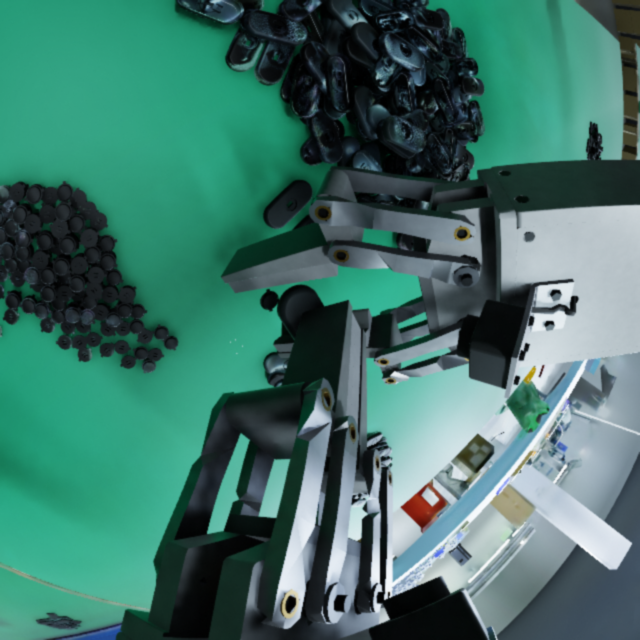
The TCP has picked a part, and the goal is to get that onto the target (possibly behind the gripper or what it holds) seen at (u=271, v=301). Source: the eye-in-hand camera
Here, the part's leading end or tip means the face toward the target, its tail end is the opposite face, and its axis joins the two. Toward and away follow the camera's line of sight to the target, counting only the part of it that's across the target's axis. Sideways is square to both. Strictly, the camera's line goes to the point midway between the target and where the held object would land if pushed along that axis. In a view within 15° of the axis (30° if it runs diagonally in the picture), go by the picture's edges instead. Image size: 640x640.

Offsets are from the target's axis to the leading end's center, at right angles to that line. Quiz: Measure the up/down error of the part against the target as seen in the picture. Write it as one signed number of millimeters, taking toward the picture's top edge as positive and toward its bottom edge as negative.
+4.3 mm
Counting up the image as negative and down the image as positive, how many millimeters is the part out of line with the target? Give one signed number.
-4.3 mm
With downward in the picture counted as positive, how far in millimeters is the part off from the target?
-4.3 mm
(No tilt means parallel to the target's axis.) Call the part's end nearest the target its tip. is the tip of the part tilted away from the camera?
yes
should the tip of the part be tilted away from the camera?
no
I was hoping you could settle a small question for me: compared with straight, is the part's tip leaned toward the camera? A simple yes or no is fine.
No
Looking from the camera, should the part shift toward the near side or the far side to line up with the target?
Near side
